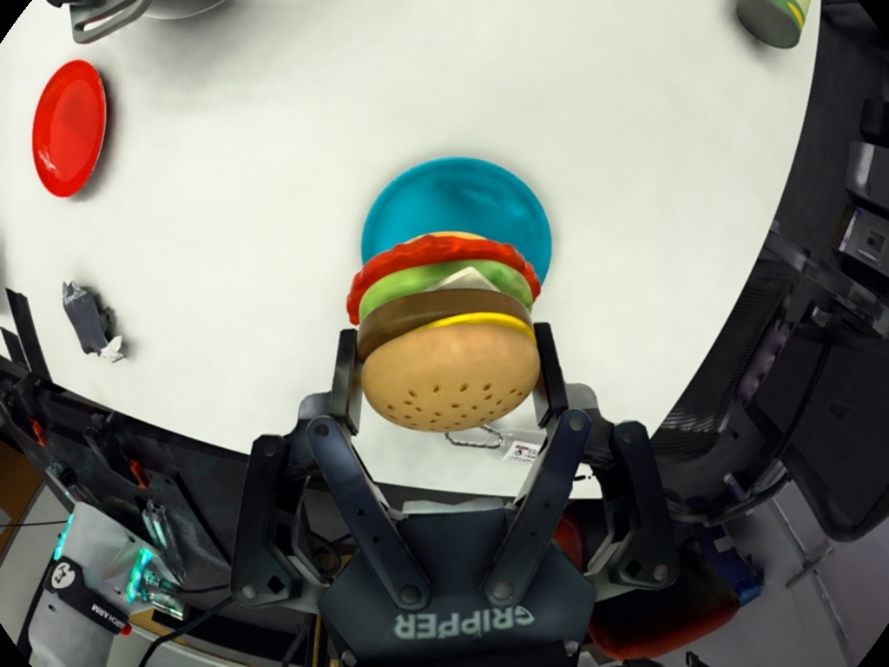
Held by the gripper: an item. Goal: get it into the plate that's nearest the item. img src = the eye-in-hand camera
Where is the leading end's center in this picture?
[440, 278]
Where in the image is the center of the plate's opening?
[457, 254]
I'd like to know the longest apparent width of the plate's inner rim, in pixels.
181
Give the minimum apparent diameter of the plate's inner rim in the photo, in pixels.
169
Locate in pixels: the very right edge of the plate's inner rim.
[546, 240]
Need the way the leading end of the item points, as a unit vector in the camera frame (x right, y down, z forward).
[-0.12, -0.87, 0.48]
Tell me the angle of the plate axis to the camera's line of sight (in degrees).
19
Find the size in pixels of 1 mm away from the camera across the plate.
1.8
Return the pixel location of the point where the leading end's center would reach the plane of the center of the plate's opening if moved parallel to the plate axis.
[438, 257]
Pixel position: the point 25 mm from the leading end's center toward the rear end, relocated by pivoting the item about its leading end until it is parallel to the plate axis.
[443, 303]
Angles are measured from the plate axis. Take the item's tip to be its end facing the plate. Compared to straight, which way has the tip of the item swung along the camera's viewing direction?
Toward the camera
